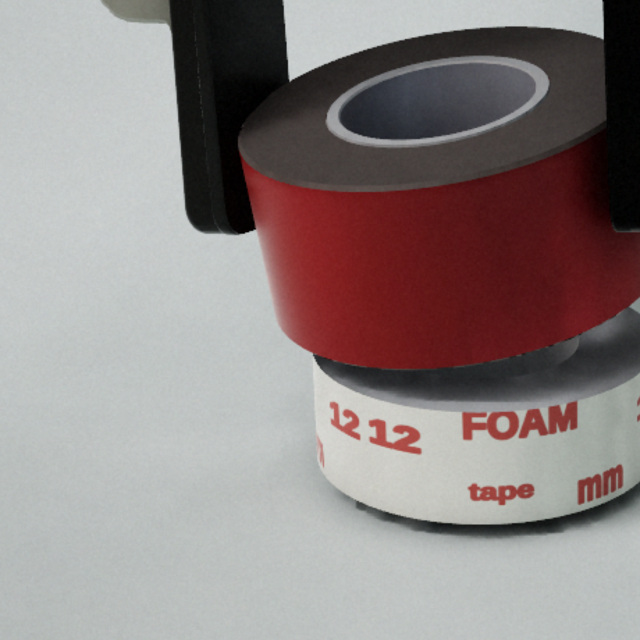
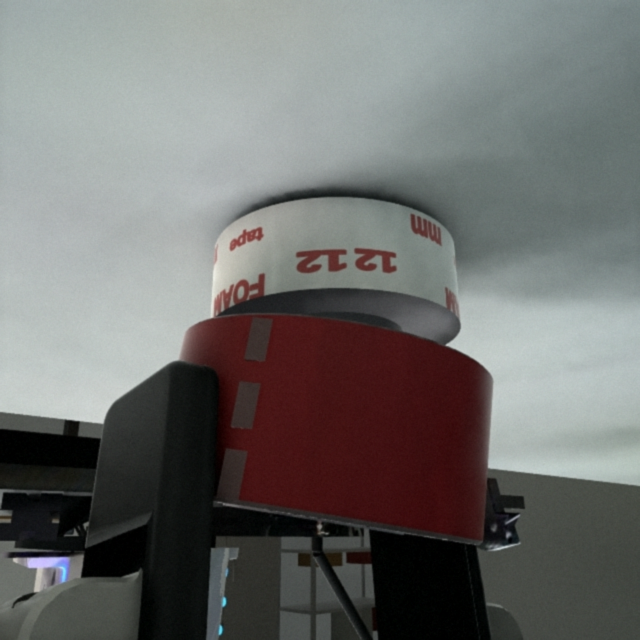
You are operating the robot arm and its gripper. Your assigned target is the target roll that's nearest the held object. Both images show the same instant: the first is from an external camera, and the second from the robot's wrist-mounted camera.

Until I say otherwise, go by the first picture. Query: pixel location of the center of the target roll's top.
(484,341)
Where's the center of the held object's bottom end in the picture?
(467,275)
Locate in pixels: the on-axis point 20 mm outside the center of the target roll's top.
(482,199)
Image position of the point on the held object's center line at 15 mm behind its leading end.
(449,173)
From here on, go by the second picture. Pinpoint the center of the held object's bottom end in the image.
(335,366)
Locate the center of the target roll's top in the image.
(334,334)
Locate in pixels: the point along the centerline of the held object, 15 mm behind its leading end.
(322,452)
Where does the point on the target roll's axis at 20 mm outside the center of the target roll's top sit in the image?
(336,443)
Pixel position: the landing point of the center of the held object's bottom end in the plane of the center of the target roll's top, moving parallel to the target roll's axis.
(335,325)
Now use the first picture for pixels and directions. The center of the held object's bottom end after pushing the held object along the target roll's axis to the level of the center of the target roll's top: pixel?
(468,327)
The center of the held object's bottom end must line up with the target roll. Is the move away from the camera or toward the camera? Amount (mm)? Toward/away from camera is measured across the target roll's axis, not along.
toward, 5 mm
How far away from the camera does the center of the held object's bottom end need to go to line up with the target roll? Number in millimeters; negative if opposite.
-5
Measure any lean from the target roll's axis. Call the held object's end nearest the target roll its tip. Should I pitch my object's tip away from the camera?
No.
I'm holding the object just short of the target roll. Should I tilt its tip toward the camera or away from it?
Toward the camera.
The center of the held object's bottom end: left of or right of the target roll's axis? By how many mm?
left, 2 mm
